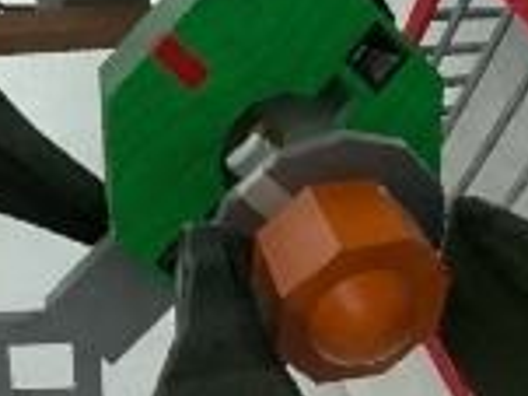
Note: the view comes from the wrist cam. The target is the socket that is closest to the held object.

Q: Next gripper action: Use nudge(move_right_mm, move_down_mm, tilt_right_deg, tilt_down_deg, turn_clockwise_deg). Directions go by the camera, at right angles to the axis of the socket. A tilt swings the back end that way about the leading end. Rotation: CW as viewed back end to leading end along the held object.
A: nudge(-0.2, -4.0, -1, -15, 0)
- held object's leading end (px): (304, 199)
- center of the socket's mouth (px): (285, 159)
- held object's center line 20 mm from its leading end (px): (339, 267)
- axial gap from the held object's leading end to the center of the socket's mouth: 1.24 cm
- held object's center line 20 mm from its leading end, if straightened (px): (341, 237)
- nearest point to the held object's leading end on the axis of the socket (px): (304, 177)
